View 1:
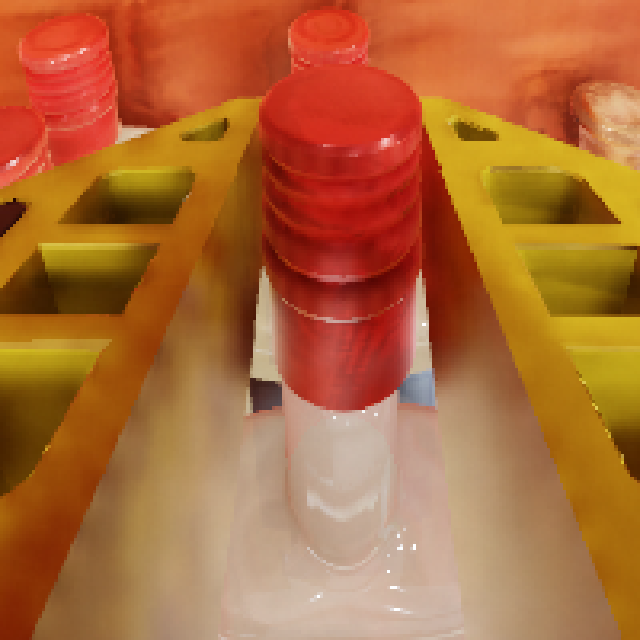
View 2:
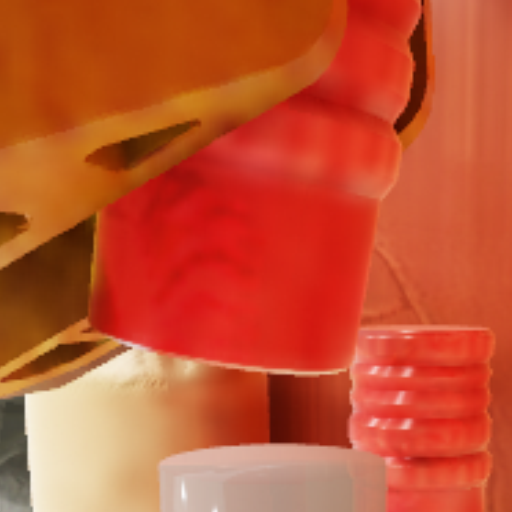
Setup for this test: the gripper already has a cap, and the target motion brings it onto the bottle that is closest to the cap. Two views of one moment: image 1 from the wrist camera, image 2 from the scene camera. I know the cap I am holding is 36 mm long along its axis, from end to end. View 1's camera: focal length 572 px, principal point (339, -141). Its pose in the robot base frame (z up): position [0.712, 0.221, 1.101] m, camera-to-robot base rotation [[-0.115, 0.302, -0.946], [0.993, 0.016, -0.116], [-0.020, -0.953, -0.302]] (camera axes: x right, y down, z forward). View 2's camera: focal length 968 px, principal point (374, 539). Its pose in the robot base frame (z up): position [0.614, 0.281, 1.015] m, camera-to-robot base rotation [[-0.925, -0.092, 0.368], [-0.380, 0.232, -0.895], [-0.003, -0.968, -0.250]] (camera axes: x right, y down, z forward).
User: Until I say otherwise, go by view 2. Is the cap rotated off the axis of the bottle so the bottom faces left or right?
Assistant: Left

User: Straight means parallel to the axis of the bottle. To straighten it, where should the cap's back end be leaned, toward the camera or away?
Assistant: It should be leaned away from the camera.

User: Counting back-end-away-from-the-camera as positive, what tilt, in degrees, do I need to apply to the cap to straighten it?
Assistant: 5 degrees
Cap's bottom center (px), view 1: (343, 337)
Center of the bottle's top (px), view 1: (338, 352)
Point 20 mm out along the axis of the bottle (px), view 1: (336, 256)
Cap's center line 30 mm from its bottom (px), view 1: (341, 143)
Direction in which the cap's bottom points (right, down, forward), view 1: [0.01, 0.99, 0.12]
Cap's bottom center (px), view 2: (222, 347)
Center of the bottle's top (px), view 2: (273, 461)
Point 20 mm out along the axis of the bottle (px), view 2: (266, 201)
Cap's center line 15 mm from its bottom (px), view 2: (249, 147)
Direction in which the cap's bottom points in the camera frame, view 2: [-0.18, 0.94, 0.30]
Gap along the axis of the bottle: 9.1 mm
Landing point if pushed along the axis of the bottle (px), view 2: (227, 460)
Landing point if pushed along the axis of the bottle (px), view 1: (344, 380)
